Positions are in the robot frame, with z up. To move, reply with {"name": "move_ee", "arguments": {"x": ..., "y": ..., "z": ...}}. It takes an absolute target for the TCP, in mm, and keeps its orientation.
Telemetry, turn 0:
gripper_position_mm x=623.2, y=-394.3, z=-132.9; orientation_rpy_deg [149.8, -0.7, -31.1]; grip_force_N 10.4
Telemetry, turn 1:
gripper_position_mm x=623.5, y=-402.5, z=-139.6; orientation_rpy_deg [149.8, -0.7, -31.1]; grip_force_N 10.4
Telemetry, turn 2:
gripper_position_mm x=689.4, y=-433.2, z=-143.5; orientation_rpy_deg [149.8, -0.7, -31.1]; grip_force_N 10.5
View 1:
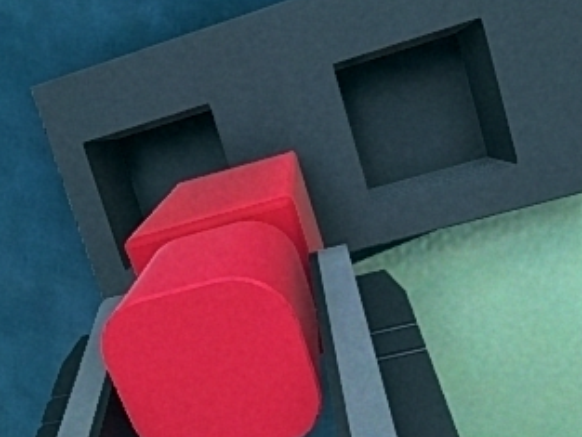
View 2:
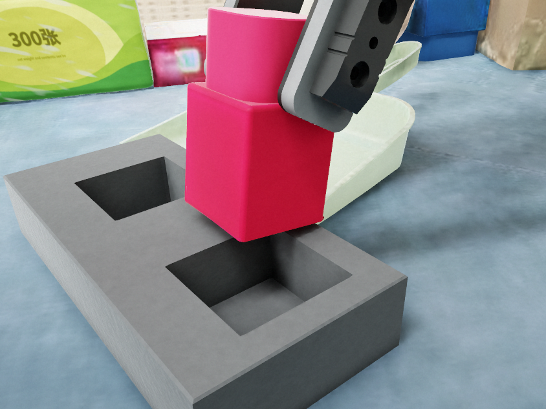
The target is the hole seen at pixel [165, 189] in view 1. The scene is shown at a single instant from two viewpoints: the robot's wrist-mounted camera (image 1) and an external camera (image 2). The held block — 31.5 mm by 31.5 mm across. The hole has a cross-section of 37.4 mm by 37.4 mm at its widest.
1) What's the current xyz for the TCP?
x=689.4, y=-433.2, z=-143.5

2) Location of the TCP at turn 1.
x=623.5, y=-402.5, z=-139.6

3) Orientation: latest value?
[149.8, -0.7, -31.1]
